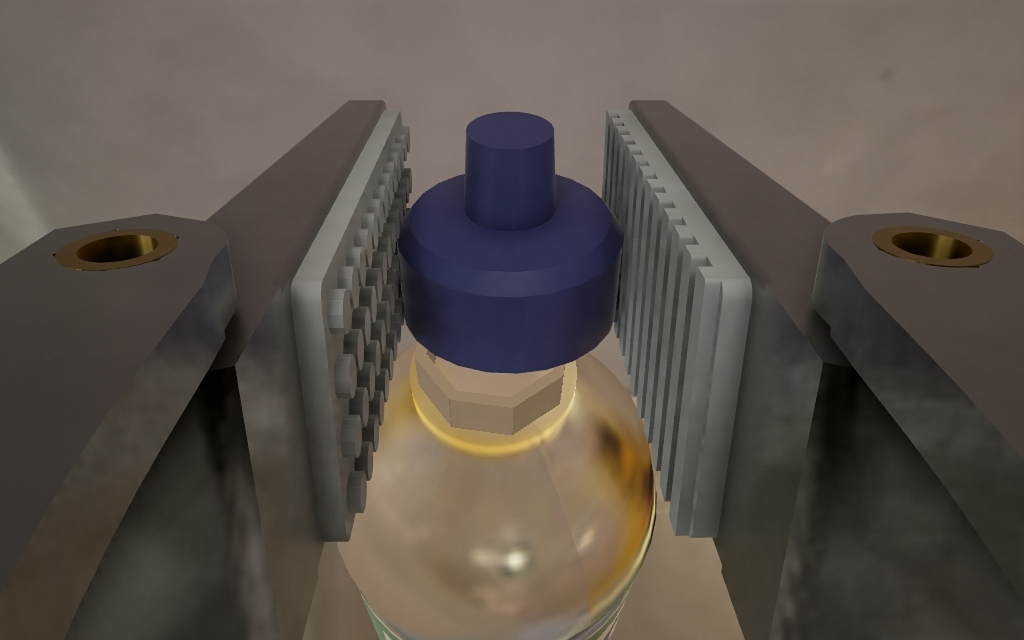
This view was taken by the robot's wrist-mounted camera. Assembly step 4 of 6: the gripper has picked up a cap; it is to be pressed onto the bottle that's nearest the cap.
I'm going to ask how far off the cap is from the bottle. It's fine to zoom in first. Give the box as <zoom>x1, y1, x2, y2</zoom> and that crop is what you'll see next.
<zoom>270, 80, 700, 510</zoom>
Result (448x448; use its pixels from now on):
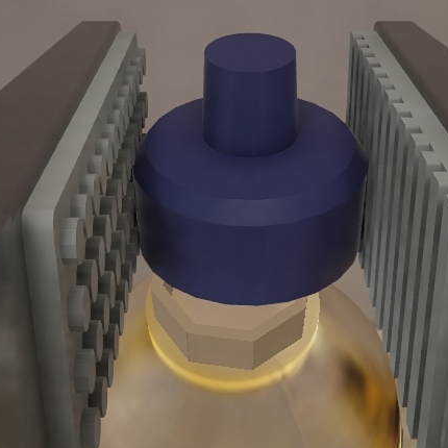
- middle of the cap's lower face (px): (249,232)
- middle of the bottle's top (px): (233,271)
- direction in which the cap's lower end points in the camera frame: [0.00, 0.79, 0.61]
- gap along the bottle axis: 7.3 mm
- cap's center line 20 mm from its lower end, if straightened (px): (251,104)
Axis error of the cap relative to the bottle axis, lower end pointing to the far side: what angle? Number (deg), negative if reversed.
-16
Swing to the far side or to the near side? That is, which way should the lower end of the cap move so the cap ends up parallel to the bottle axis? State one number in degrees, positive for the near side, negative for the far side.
-16
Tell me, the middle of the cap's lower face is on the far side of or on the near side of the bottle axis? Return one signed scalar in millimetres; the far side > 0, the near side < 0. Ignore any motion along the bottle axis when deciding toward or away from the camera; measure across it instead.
+0.2
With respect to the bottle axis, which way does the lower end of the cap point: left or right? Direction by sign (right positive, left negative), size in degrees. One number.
0
